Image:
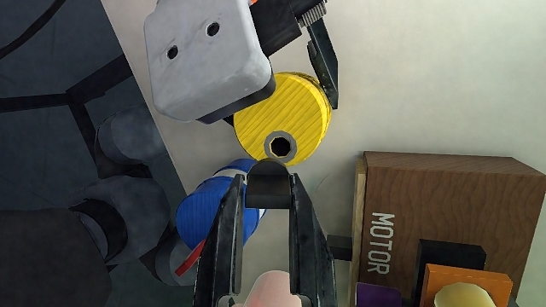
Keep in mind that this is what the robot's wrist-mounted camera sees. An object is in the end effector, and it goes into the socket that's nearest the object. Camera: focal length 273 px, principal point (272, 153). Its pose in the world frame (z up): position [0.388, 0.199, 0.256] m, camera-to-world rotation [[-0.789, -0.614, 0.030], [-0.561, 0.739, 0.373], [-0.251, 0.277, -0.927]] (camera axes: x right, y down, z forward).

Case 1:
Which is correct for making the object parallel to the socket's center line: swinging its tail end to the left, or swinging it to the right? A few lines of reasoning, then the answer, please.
Leading end at (269, 164)
30 mm back along its center line: (268, 188)
If it were straight, that would be at (252, 184)
The difference has a component of 14.9 px to the right
At about 2.03 px/mm, that's 14.9 / 2.03 = 7.3 mm
Its tail end leans asin(7.3 / 30) = 14° that way, so its leading end points to the left
So: left

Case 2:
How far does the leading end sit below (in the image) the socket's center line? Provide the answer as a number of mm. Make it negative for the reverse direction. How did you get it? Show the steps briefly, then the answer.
Leading end at (269, 164), socket at (280, 147)
Gap along the axis ≈ 24.0 mm
Pushed straight in, it lands at (279, 153)
Its miss has a component of 5.9 px toward the bottom of the picture
Scale that way ≈ 1.47 px/mm
Offset = 5.9 / 1.47 = 4.0 mm
So: 4.0

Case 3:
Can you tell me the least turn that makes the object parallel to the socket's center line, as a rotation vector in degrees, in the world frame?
[-6, 13, 0]

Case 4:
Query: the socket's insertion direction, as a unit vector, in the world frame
[0.00, 0.00, -1.00]

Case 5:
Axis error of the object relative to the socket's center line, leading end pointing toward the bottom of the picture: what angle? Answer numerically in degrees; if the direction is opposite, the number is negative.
-3

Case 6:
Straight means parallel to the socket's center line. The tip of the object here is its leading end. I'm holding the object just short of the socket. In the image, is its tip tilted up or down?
Up

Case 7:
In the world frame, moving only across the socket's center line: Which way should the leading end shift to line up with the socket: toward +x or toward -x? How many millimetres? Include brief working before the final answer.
Move to the right ≈ 0.7 mm, along [-0.81, -0.58, 0.00]
Move toward the bottom of the picture ≈ -4.1 mm, along [-0.58, 0.81, 0.00]
x: 0.7 × -0.81 + -4.1 × -0.58 = 1.8 mm
So: 1.8 mm +x

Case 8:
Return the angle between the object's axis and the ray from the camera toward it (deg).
22

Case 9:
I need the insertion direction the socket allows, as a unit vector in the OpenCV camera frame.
[0.25, -0.28, 0.93]

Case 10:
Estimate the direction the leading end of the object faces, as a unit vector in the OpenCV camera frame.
[0.01, -0.33, 0.94]

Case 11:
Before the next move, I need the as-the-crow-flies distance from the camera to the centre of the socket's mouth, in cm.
17.8 cm

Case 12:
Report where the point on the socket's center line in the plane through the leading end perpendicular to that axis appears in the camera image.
(270, 158)
